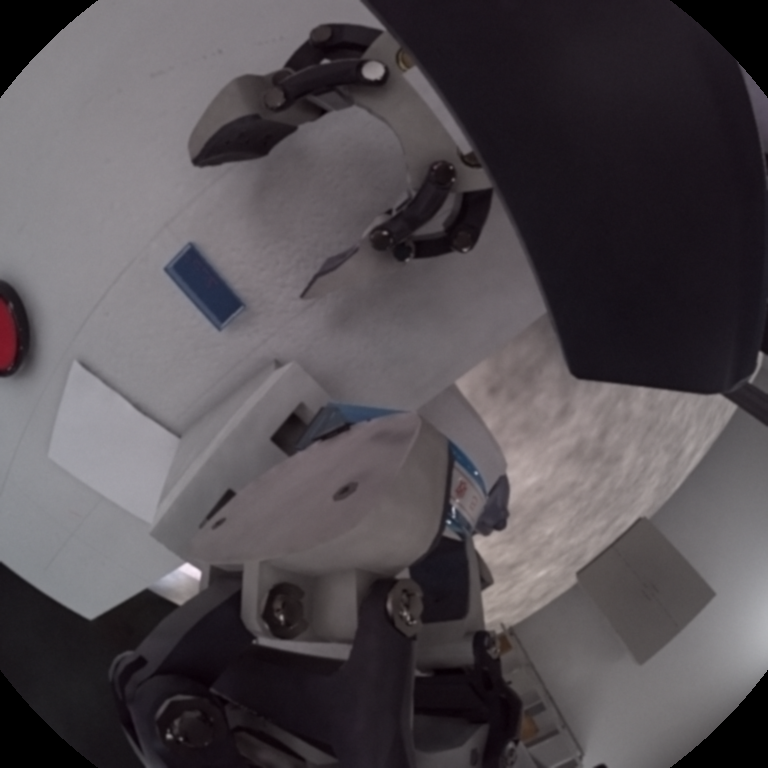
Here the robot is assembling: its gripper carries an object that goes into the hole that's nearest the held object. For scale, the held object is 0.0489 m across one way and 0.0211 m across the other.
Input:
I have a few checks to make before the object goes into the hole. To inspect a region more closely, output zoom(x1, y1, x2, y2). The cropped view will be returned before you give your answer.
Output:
zoom(200, 320, 470, 590)
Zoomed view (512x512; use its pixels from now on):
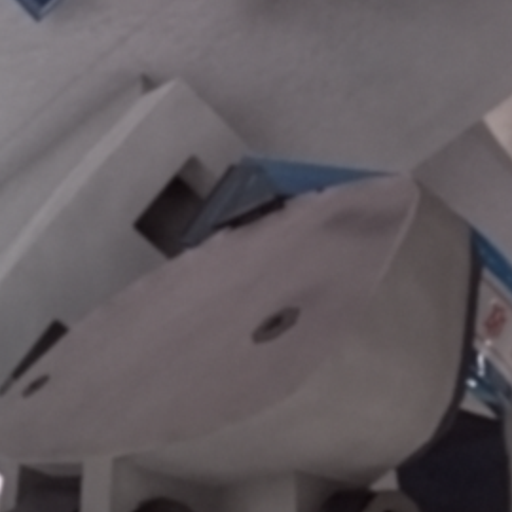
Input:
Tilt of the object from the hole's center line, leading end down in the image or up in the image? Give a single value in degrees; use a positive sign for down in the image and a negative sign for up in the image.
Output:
-1
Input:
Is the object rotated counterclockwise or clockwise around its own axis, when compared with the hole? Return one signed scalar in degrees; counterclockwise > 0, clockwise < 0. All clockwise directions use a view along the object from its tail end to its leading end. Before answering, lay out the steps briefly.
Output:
Across its leading end, its midline runs from (260, 302) to (306, 232)
Matched to the hole, that would run from (258, 301) to (308, 234)
So it's rolled about 4° counterclockwise
Answer: +4
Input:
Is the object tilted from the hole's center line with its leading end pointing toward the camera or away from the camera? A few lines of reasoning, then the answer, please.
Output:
If it were straight, the object would be seen about 28° from end-on
It's seen about 33° from end-on
Its tail end leans 33 - 28 = 5° away from the camera, so its leading end points toward the camera
Answer: toward
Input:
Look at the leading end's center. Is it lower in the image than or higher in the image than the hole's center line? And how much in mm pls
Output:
higher, 0.6 mm
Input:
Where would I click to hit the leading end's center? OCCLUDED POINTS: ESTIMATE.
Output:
(283, 267)
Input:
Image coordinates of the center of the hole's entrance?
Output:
(237, 258)
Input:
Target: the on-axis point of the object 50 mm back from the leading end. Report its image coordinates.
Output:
(464, 313)
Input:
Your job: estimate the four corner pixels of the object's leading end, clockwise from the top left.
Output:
(229, 162), (372, 289), (332, 355), (176, 236)
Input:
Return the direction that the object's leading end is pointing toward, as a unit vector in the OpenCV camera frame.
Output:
[-0.60, 0.04, 0.80]
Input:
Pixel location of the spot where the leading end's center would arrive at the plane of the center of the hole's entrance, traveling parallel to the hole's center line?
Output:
(236, 255)
